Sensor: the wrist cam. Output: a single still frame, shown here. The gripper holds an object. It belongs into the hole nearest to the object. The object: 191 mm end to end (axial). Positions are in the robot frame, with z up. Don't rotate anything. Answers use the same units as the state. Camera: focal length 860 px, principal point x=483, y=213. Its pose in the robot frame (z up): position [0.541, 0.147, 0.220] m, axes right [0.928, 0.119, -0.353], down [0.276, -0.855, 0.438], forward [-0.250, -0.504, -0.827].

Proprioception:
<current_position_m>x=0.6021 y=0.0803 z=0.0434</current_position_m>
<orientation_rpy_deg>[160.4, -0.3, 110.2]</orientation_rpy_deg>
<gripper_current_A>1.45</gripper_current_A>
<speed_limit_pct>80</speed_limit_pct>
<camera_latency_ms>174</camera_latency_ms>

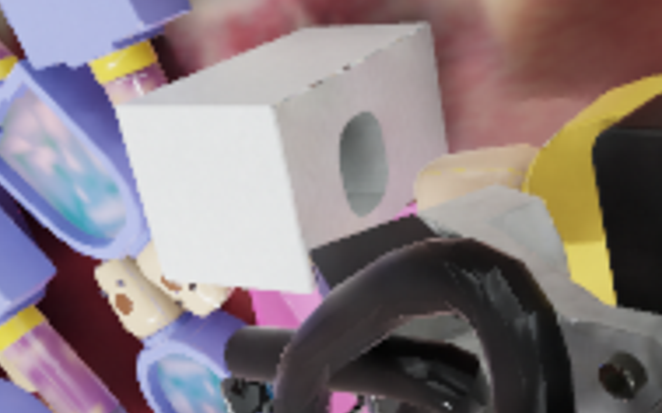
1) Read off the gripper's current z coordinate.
0.0434 m
